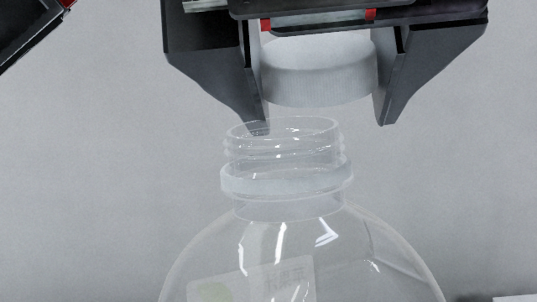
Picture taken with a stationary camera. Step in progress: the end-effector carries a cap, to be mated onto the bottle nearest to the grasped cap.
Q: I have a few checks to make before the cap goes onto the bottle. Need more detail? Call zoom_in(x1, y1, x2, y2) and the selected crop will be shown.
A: zoom_in(180, 0, 450, 270)
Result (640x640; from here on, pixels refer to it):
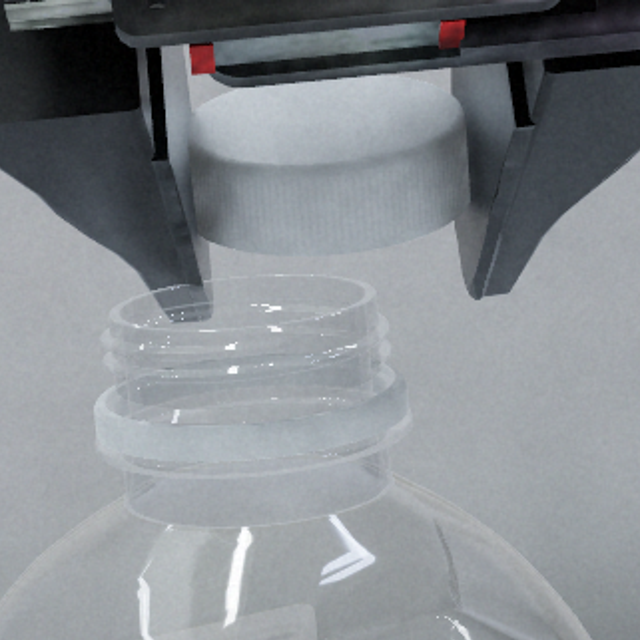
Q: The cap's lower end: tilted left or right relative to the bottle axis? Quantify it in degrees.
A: 0°
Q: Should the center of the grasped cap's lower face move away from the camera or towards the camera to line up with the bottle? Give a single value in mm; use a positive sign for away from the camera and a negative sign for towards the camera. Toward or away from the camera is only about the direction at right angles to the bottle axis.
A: -22.7
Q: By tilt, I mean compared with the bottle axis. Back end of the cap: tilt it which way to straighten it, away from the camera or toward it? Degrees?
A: Away from the camera, 11°
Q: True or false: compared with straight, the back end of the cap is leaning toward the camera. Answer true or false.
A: true
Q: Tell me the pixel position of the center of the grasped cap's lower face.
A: (327, 203)
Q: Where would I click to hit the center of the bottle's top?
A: (242, 301)
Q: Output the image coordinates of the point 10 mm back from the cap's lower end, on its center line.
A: (322, 133)
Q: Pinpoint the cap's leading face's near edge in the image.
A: (334, 255)
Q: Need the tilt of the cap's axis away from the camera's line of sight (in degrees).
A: 69
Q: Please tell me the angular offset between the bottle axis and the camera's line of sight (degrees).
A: 79
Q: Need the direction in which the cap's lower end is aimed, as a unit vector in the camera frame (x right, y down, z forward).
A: [0.09, 0.91, 0.40]
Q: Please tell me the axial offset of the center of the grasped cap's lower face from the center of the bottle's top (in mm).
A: 8.0
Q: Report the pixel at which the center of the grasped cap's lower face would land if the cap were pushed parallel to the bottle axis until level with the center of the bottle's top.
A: (332, 260)
